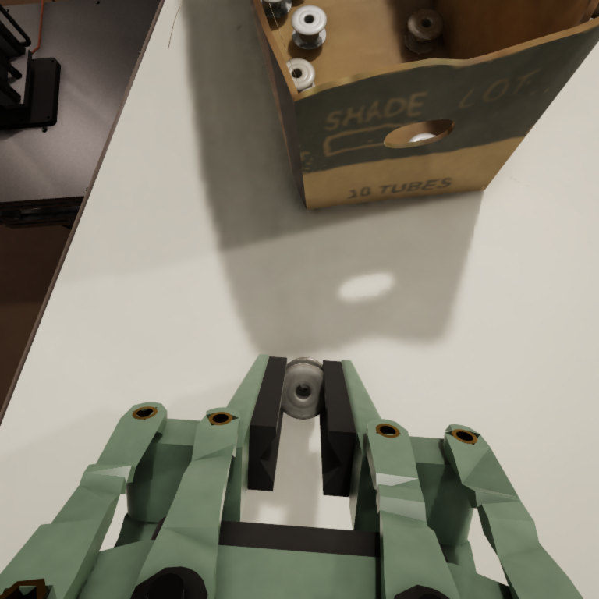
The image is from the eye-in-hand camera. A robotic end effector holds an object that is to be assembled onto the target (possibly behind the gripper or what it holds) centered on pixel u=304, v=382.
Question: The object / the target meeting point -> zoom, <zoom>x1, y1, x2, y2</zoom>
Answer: <zoom>250, 330, 350, 430</zoom>
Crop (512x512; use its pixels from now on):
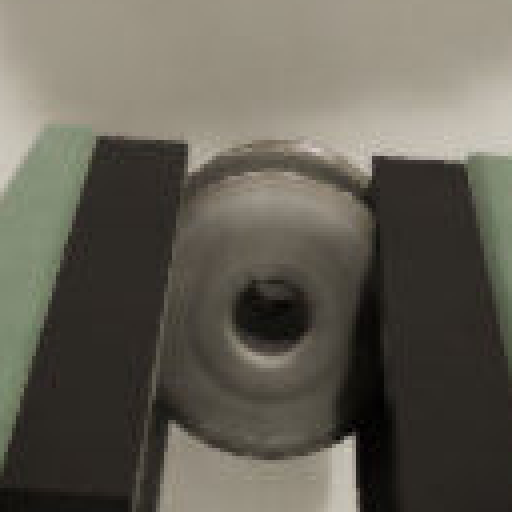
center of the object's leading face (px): (271, 278)
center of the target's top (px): (279, 267)
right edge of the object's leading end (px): (404, 278)
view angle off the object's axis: 15°
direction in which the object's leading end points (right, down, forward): [0.01, -0.02, 1.00]
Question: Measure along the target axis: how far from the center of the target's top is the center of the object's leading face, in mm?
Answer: Can't tell exactly from nearly end-on: about 7 to 24 mm. A look from the side would help.
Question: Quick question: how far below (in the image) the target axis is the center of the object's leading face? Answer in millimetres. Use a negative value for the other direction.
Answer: 0.5
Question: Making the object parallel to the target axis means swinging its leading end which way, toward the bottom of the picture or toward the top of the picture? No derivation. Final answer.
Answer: down
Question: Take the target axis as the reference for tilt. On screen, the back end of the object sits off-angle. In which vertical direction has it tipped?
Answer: Down
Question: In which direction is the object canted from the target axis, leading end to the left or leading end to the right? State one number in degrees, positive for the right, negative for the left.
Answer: -1
